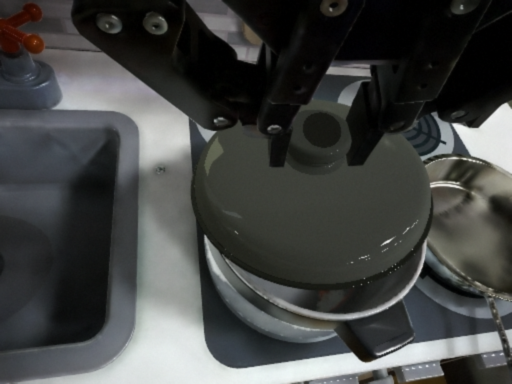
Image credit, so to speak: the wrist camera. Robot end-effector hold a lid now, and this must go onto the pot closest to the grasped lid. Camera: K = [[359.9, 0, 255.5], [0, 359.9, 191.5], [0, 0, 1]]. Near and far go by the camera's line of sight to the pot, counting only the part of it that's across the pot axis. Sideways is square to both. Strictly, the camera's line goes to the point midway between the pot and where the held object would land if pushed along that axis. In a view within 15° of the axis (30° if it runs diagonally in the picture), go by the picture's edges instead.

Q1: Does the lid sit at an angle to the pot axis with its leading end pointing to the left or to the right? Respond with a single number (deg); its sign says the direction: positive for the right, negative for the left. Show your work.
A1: Leading end at (308, 183)
30 mm back along its center line: (315, 138)
If it were straight, that would be at (329, 145)
The difference has a component of 14.6 px to the left
At about 2.21 px/mm, that's 14.6 / 2.21 = 6.6 mm
Its rear end leans asin(6.6 / 30) = 13° that way, so its leading end points to the right
=> 13

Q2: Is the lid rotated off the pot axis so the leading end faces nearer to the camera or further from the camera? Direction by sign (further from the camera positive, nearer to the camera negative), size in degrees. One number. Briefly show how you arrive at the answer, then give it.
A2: Leading end at (308, 183)
30 mm back along its center line: (315, 138)
If it were straight, that would be at (329, 145)
The difference has a component of 0.7 px further from the camera
At about 1.54 px/mm, that's 0.7 / 1.54 = 0.5 mm
Its rear end leans asin(0.5 / 30) = 1° that way, so its leading end points nearer to the camera
=> -1

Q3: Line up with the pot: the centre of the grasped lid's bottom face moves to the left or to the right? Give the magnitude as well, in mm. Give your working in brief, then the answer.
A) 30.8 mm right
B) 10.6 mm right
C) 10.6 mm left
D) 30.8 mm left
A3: Leading end at (308, 183), pot at (320, 203)
Gap along the axis ≈ 14.1 mm
Pushed straight on, it lands at (301, 197)
Its miss has a component of 19.4 px to the left
Scale that way ≈ 1.83 px/mm
Offset = 19.4 / 1.83 = 10.6 mm
=> B

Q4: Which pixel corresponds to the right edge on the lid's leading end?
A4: (429, 228)

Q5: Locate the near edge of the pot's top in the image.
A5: (268, 298)

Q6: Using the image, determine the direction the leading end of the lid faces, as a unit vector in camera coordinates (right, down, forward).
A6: [0.00, 0.66, 0.75]

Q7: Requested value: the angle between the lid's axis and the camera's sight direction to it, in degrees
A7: 43 degrees

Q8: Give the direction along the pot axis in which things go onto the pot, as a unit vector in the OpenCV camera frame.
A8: [-0.18, 0.55, 0.81]
